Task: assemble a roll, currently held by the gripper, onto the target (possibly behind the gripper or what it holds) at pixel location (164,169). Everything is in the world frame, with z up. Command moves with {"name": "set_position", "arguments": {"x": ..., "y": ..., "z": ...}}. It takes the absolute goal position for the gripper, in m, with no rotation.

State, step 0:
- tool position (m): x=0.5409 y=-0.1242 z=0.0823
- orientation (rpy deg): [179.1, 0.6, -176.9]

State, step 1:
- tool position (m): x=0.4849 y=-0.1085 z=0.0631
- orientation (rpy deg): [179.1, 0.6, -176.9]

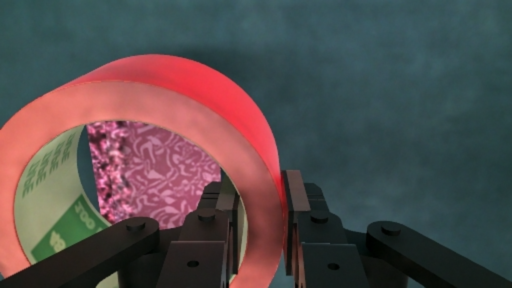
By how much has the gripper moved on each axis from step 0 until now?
x=-0.0560 y=0.0157 z=-0.0192
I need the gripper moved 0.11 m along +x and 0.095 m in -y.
{"name": "set_position", "arguments": {"x": 0.5949, "y": -0.2035, "z": 0.0631}}
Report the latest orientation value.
[179.1, 0.6, -176.9]
